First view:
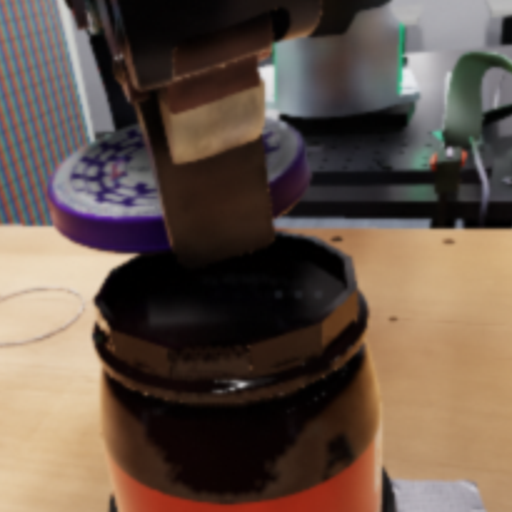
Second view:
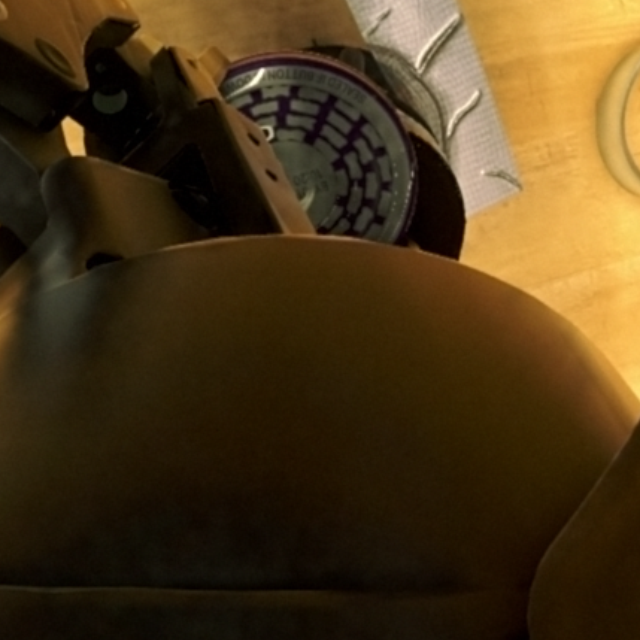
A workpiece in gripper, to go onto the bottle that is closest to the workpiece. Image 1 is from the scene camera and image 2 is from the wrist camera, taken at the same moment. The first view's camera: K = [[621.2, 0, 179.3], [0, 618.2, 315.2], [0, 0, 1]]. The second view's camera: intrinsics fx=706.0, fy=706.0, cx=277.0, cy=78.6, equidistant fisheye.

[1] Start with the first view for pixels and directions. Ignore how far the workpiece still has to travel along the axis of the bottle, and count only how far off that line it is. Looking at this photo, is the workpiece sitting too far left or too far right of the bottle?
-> It's sitting too far left.
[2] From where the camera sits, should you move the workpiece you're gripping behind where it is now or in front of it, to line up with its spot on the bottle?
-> In front
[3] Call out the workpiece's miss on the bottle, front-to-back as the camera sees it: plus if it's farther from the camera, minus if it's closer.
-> +27.8 mm
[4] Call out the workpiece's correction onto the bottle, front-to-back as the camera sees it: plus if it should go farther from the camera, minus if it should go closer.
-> -27.8 mm
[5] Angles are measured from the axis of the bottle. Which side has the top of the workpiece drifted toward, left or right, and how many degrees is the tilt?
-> Left, 2°
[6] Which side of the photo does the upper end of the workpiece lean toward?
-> The left.
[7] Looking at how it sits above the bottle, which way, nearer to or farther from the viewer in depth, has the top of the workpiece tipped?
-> Toward the viewer
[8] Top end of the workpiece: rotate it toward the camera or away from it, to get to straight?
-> Away
